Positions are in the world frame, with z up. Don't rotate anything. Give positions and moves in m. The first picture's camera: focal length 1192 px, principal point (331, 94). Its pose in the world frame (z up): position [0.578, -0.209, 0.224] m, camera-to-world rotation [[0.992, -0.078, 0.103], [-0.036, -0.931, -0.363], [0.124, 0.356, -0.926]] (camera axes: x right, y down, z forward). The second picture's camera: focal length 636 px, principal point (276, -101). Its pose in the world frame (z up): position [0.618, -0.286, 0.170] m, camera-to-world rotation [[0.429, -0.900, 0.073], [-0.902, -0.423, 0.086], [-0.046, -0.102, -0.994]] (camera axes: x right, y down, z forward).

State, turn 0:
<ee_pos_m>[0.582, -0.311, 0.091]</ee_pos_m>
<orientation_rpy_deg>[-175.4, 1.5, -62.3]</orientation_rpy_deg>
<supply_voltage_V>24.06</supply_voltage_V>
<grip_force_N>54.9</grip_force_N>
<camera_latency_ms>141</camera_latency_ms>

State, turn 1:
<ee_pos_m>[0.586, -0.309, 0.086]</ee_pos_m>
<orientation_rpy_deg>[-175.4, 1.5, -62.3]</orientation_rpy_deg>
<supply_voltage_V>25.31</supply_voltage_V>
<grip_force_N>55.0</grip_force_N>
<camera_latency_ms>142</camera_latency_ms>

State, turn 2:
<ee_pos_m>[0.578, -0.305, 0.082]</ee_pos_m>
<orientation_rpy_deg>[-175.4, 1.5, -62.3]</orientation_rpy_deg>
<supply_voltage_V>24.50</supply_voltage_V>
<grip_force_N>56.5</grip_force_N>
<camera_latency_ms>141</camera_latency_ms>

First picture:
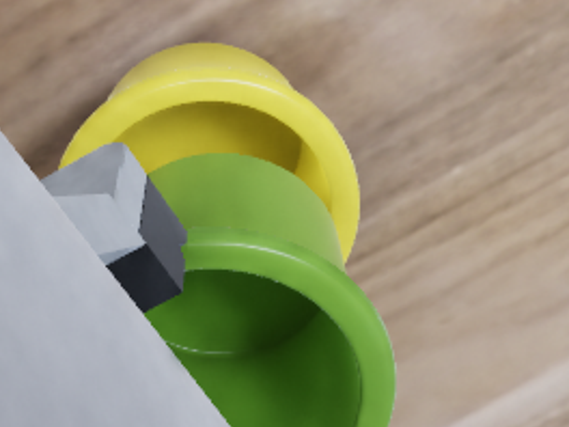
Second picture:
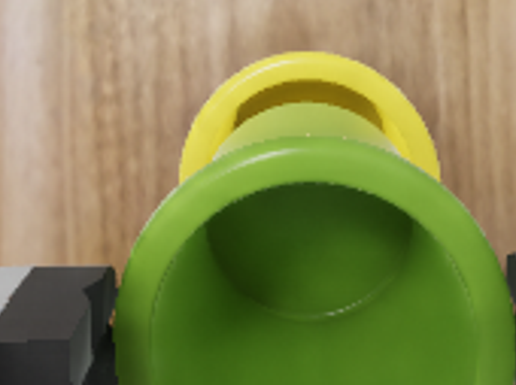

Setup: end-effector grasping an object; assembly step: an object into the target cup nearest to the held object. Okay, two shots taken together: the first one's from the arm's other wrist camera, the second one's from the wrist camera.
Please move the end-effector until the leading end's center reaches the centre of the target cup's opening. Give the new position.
[0.576, -0.306, 0.065]
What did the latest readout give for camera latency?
141 ms
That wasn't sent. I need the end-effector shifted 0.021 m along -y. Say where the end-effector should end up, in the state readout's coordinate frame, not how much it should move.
[0.578, -0.326, 0.082]
